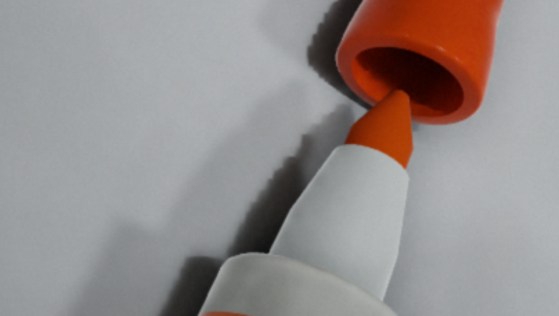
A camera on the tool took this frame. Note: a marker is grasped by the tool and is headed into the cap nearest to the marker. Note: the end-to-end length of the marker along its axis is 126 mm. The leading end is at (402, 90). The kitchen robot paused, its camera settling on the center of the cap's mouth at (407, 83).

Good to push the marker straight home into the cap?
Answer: Yes. It's lined up and straight, so slide it straight in.
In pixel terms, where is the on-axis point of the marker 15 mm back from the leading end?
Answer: (344, 230)
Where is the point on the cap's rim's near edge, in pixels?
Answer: (418, 53)
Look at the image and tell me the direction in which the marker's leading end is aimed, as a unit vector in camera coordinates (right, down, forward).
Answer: [0.34, -0.80, 0.50]
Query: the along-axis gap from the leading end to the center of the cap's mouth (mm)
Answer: 1.9
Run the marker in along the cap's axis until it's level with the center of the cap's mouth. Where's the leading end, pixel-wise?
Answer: (408, 73)
